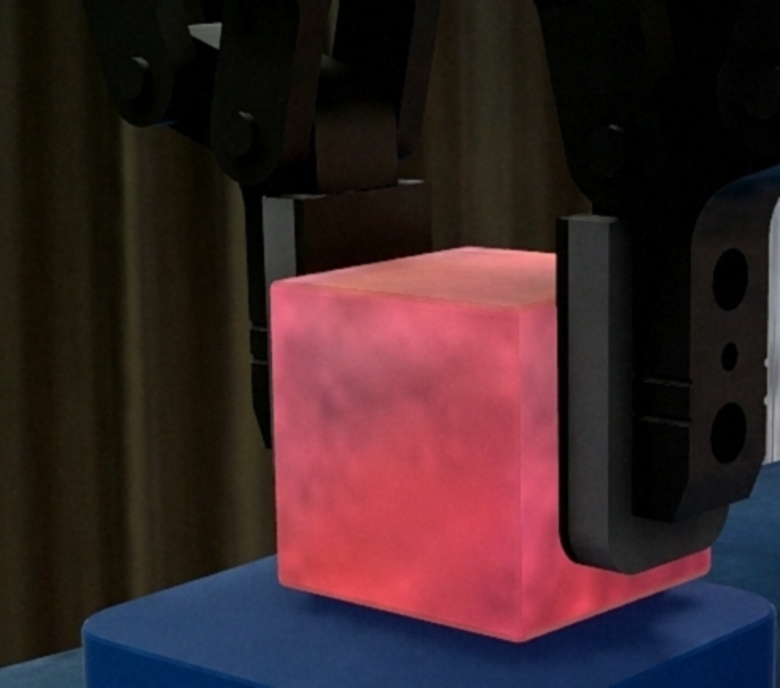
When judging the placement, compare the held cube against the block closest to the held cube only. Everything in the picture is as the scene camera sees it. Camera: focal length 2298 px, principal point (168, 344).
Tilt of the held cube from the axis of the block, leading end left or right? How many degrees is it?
0°
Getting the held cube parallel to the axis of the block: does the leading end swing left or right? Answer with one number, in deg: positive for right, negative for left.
0
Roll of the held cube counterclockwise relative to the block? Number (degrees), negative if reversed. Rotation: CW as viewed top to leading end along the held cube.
-2
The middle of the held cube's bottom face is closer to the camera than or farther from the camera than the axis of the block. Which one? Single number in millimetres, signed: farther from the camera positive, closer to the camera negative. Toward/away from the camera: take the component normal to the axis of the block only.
4.7
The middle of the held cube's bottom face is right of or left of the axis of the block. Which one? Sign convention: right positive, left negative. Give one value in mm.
7.5
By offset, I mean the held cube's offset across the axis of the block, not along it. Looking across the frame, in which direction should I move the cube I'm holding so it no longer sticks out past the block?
To the left.
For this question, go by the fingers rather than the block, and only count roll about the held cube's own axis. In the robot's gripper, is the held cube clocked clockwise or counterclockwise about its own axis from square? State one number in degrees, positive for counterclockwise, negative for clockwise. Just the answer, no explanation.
0
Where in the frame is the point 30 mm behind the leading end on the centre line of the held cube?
(490, 321)
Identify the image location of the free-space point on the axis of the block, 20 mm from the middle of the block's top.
(425, 440)
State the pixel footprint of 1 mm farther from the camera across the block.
2.6
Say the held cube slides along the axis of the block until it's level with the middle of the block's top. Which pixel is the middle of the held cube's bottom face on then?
(493, 601)
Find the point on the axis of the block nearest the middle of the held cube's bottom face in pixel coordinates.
(427, 592)
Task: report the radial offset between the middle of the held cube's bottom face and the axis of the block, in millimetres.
8.8 mm
